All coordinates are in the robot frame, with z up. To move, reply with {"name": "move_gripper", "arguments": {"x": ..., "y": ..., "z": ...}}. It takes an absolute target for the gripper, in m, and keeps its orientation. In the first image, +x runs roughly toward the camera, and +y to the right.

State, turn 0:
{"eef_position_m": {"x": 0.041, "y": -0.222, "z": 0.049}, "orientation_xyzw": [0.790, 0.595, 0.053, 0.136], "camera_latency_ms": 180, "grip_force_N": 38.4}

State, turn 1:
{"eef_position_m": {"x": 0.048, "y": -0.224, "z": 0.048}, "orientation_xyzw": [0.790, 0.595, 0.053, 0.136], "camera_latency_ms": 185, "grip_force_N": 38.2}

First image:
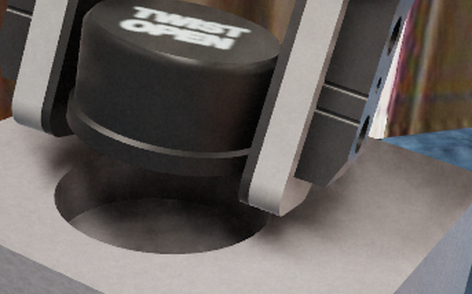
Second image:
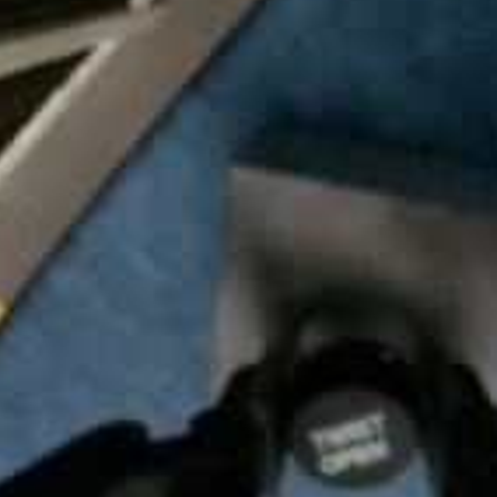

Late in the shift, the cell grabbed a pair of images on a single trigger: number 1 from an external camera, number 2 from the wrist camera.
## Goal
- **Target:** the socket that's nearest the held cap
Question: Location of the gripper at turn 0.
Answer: {"x": 0.041, "y": -0.222, "z": 0.049}
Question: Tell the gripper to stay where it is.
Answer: {"name": "move_gripper", "arguments": {"x": 0.048, "y": -0.224, "z": 0.048}}
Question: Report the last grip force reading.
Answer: 38.2 N
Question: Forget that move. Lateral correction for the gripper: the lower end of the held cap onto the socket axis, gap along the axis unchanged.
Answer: {"name": "move_gripper", "arguments": {"x": 0.048, "y": -0.224, "z": 0.048}}
